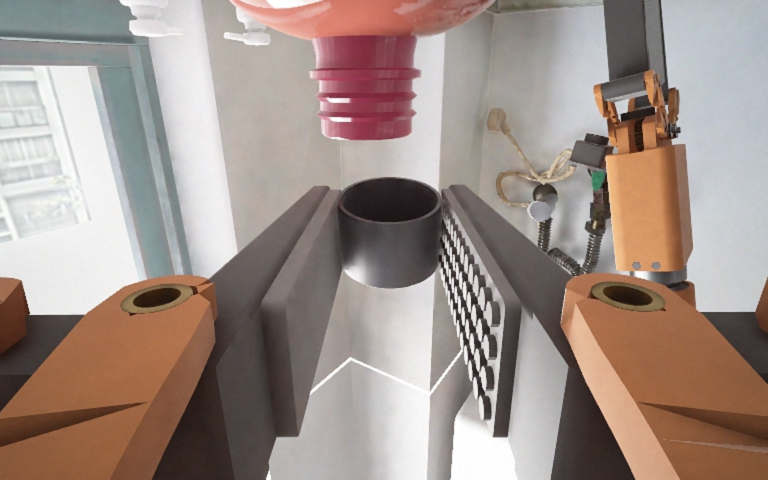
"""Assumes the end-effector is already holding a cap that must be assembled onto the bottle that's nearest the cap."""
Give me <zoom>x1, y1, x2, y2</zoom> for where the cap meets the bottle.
<zoom>240, 90, 530, 380</zoom>
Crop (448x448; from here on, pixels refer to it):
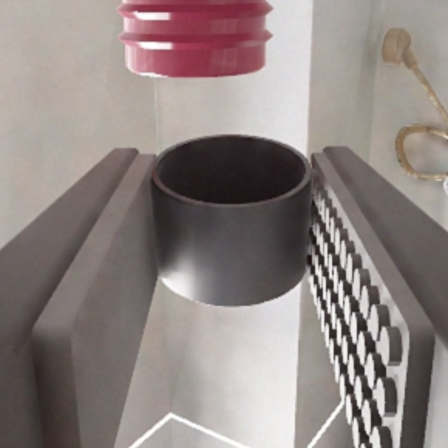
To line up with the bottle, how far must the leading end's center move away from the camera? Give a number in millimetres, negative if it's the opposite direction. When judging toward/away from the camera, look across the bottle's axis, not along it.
6.9
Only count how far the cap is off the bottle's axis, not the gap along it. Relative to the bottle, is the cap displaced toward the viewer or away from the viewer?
Toward the viewer
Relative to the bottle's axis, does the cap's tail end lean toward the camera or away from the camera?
Away
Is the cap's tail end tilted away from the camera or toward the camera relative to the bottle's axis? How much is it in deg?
Away, 11 degrees
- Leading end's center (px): (231, 167)
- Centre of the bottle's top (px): (196, 68)
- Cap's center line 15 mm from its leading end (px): (230, 246)
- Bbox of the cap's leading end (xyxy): [148, 133, 314, 208]
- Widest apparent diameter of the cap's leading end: 166 px
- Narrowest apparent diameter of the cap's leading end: 75 px
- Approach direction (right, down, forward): [-0.01, -0.93, -0.36]
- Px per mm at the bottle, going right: 6.3
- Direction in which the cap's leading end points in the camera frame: [0.00, -0.85, -0.53]
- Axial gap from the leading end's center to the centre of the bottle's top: 14.4 mm
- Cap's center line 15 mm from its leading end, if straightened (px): (231, 254)
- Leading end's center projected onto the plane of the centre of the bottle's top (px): (230, 74)
